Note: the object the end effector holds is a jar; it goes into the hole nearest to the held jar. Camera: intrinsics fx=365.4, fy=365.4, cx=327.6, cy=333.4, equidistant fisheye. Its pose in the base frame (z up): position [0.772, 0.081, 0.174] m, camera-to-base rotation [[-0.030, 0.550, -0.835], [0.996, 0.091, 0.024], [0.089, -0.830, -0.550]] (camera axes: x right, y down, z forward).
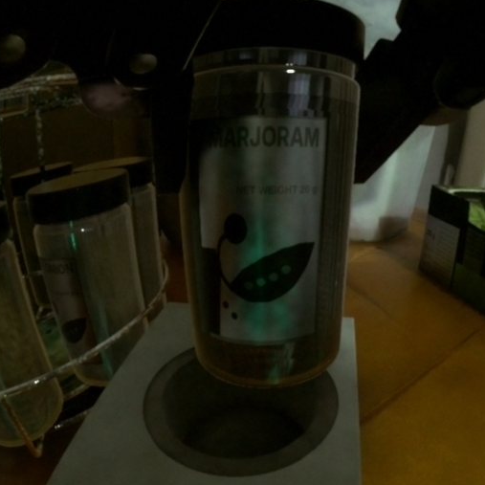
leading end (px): [267, 346]
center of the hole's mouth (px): [239, 393]
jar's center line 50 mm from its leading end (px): [266, 177]
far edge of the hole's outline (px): [239, 346]
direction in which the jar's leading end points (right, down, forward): [-0.06, 0.87, 0.50]
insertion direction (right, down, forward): [-0.09, 0.83, 0.55]
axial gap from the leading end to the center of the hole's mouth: 8 mm
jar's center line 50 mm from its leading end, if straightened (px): [271, 179]
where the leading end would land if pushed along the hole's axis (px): [268, 367]
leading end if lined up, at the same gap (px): [237, 371]

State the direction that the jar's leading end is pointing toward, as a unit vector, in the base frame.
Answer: [0.06, 0.04, -1.00]

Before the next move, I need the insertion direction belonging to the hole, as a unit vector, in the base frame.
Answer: [0.00, 0.00, -1.00]

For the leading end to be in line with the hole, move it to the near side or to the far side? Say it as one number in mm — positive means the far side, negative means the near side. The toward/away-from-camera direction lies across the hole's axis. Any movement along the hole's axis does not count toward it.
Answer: -11

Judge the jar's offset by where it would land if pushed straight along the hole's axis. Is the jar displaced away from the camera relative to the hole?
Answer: Yes

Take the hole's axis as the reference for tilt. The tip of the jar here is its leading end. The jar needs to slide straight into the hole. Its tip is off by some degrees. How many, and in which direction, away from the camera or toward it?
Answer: 4 degrees, toward the camera.

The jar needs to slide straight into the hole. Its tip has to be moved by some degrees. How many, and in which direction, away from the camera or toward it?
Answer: 4 degrees, away from the camera.
